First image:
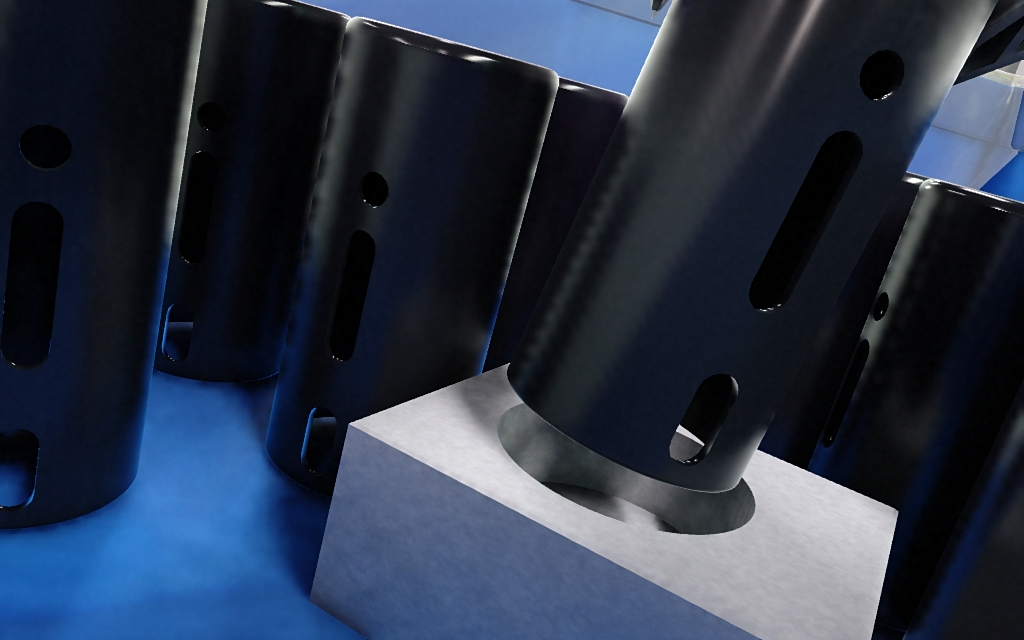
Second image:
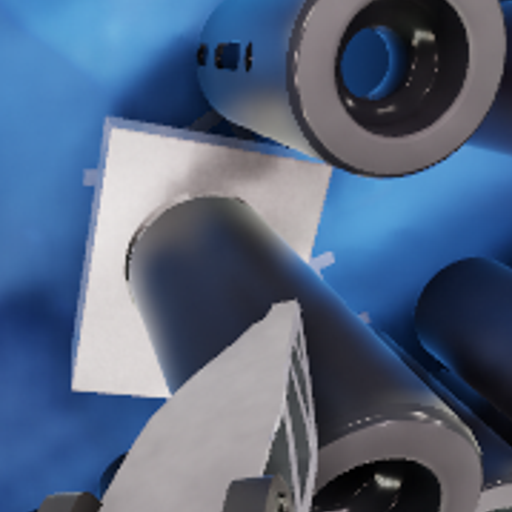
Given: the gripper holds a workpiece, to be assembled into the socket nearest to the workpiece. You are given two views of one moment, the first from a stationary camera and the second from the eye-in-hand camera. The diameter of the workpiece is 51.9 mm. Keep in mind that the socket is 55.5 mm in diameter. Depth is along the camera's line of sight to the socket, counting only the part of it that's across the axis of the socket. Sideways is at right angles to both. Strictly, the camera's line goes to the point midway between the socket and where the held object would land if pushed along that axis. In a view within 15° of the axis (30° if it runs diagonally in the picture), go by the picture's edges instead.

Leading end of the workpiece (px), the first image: (620, 423)
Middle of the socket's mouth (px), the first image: (625, 458)
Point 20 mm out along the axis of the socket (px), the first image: (653, 372)
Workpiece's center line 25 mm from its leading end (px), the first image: (673, 315)
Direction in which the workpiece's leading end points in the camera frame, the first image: [-0.40, 0.89, 0.22]
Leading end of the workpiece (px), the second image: (203, 266)
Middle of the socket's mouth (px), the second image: (202, 267)
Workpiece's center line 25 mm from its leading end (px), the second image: (225, 301)
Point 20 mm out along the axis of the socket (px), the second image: (214, 287)
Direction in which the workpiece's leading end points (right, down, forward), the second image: [-0.24, -0.43, 0.87]
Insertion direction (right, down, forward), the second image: [-0.16, -0.31, 0.94]
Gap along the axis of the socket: 8 mm
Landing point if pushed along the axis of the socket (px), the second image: (199, 259)
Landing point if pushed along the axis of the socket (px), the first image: (610, 455)
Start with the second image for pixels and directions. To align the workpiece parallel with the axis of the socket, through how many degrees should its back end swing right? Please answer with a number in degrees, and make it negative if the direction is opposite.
-1
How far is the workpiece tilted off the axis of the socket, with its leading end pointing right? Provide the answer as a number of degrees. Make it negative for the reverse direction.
-1
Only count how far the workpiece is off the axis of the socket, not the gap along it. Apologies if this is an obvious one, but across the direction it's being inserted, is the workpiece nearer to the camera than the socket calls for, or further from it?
nearer
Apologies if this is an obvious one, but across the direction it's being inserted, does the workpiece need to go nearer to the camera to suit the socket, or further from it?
further
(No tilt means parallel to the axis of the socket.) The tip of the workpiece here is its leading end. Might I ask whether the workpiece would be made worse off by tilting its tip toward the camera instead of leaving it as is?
Yes
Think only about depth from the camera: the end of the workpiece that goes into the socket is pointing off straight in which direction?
Toward the camera
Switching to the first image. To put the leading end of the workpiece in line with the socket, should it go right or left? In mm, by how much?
3 mm right
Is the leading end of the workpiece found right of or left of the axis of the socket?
Left
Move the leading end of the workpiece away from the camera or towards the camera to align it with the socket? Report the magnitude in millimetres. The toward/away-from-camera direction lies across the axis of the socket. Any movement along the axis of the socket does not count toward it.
1 mm away
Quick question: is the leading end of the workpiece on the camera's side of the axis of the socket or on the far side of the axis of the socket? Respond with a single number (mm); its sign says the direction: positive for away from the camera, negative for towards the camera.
-1
